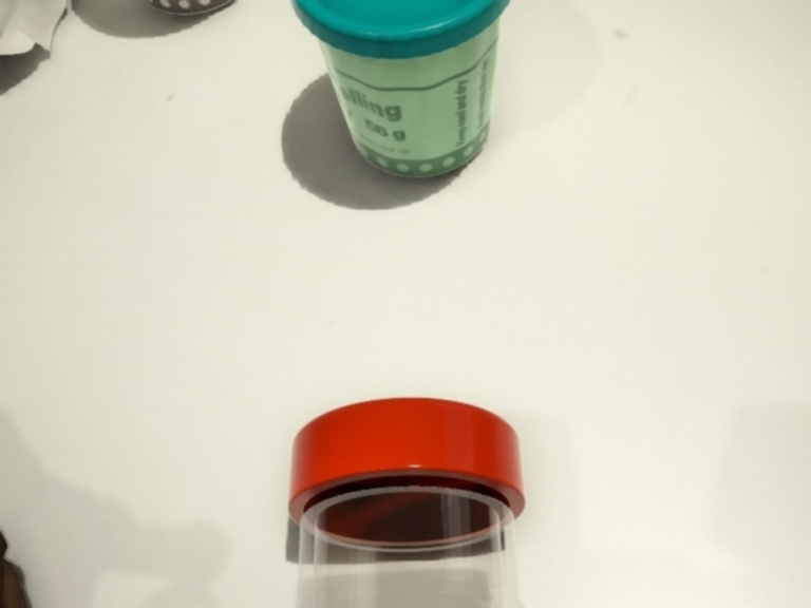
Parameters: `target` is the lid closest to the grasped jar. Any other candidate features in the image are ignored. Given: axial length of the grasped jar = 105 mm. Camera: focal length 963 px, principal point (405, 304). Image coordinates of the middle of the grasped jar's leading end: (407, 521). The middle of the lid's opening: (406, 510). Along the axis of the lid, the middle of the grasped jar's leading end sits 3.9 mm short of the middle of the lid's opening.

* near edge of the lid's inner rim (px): (406, 474)
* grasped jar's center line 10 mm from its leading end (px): (407, 577)
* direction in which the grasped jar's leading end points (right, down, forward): [-0.02, -0.87, 0.50]
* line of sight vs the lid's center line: 72°
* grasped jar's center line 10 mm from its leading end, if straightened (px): (408, 577)
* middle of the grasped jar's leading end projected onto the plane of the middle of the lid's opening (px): (406, 500)
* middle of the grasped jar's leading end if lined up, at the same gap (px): (407, 531)
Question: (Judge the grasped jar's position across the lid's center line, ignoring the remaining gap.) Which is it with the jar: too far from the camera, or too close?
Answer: Too close to the camera, 6 mm.
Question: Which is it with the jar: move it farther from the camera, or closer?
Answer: Move it farther from the camera, 6 mm.
